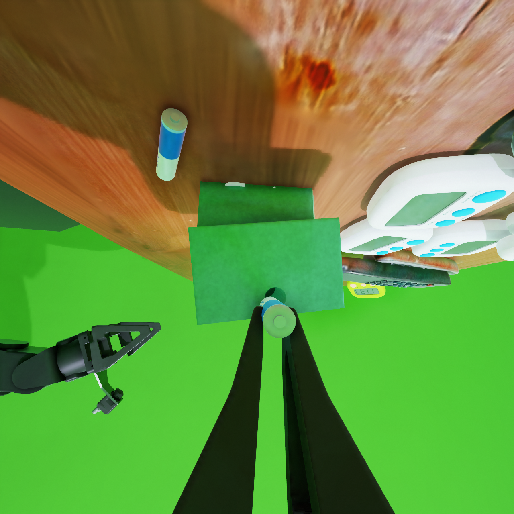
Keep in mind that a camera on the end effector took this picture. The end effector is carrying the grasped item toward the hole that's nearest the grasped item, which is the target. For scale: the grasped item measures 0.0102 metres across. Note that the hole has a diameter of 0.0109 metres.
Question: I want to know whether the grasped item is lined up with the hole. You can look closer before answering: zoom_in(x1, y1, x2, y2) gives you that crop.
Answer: zoom_in(220, 270, 320, 370)
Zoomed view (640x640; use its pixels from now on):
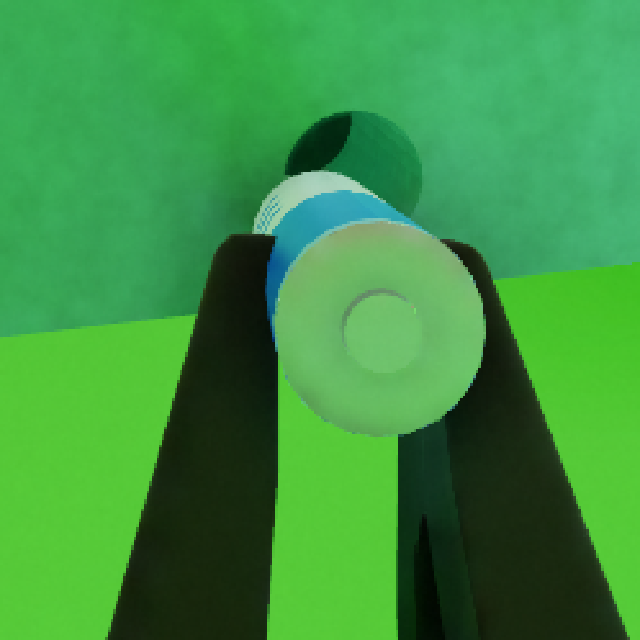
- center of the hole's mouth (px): x=353, y=180
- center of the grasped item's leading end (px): x=319, y=238
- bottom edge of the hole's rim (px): x=353, y=250
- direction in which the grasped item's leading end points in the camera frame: [-0.01, 0.10, 0.99]
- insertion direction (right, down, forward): [-0.13, -0.05, 0.99]
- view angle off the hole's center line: 17°
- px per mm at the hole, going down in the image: 12.7
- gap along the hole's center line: 2 mm
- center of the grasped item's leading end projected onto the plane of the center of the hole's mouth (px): x=315, y=232

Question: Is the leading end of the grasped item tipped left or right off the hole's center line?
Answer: right

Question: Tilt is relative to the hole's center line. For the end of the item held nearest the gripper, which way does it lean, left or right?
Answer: left

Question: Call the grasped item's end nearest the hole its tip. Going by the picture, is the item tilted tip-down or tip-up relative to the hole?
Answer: tip-down

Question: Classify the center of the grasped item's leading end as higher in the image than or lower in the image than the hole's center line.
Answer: lower

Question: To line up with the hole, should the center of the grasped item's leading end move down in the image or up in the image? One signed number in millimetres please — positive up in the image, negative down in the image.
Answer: 4
